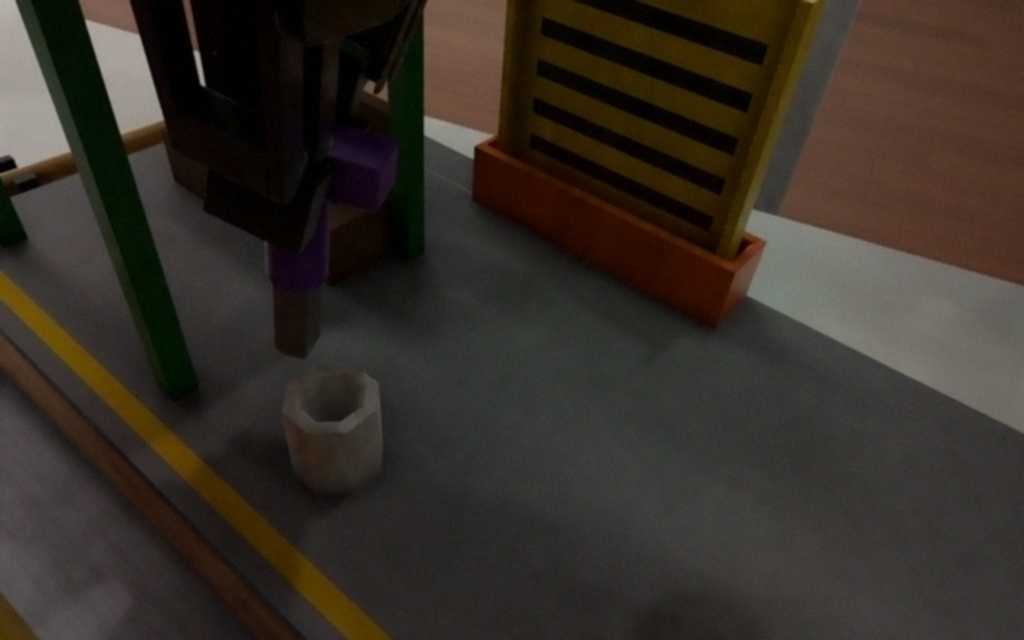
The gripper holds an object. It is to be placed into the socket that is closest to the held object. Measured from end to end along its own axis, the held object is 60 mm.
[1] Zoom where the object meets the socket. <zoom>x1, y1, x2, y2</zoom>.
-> <zoom>200, 260, 420, 480</zoom>
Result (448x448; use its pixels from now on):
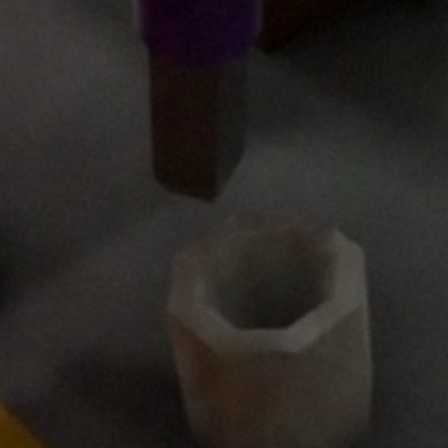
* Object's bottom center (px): [199, 181]
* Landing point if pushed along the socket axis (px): [207, 228]

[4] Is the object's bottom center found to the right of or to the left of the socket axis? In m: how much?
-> Left, 0.0059 m

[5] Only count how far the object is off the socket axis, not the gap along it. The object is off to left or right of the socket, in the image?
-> Left
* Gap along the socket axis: 0.0079 m

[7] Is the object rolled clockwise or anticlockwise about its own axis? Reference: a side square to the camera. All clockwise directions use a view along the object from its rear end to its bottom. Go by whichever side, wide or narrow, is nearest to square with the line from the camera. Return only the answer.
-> Clockwise
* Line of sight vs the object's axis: 42 degrees

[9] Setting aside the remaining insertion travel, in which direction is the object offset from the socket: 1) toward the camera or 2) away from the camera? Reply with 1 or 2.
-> 2

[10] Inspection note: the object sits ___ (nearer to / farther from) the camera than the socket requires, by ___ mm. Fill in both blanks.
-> Farther from, 9.8 mm

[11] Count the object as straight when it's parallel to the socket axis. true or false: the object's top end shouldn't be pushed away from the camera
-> false
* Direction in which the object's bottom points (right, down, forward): [-0.20, 0.70, 0.68]
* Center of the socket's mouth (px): [267, 278]
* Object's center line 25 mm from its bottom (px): [198, 22]

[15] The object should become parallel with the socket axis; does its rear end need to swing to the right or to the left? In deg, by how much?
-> Left, 6 degrees

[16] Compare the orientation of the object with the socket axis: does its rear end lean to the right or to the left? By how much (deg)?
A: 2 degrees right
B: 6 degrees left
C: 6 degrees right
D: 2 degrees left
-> C
